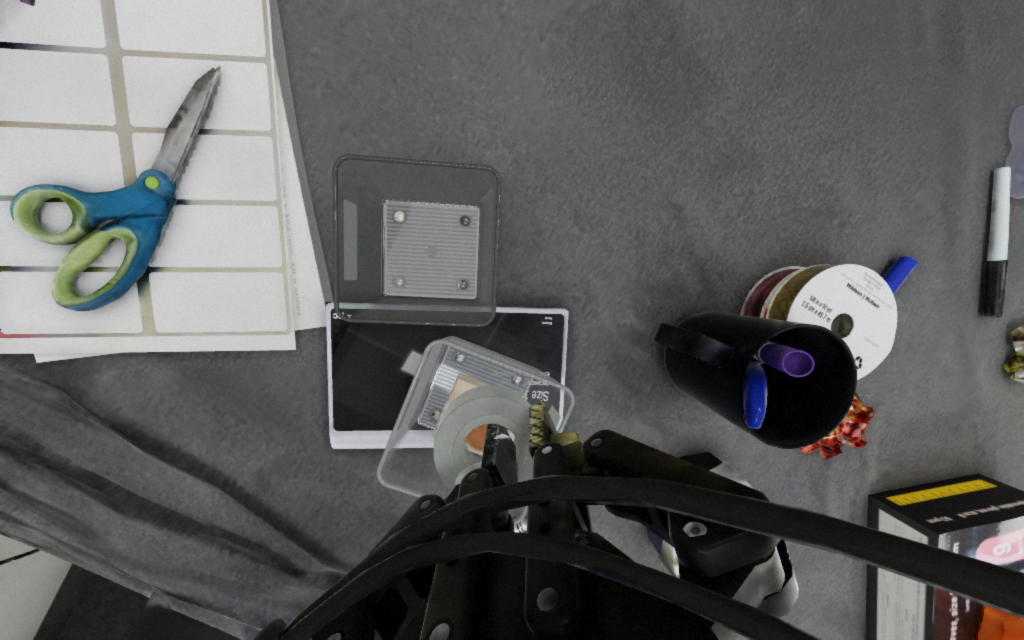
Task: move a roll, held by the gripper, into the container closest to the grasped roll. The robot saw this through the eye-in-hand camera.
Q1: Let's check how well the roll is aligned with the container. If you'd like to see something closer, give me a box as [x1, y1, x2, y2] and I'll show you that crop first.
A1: [320, 200, 700, 580]
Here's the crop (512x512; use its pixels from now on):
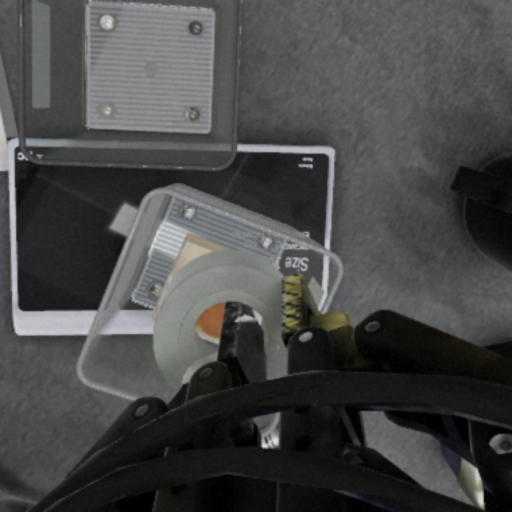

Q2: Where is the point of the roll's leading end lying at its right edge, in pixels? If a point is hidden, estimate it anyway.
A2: [295, 311]

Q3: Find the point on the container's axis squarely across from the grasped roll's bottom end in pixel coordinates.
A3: [212, 356]

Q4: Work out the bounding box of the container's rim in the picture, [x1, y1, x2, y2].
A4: [75, 187, 345, 439]

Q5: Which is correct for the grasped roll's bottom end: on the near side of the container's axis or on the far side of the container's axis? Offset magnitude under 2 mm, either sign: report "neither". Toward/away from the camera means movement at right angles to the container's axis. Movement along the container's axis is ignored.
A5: Near side

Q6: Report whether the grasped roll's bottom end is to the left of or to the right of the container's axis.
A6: Right

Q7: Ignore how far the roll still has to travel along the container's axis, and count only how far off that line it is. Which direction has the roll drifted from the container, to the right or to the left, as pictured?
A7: It has drifted to the right.

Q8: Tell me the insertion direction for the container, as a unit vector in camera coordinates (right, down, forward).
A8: [-0.10, -0.13, 0.99]

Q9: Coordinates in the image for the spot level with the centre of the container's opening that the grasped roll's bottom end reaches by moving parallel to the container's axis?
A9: [225, 284]

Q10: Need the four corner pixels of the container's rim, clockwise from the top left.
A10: [152, 187], [345, 262], [266, 439], [75, 378]

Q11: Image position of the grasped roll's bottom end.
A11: [228, 316]

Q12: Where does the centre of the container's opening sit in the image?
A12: [211, 319]

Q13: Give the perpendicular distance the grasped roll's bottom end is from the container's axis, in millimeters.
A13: 17.7
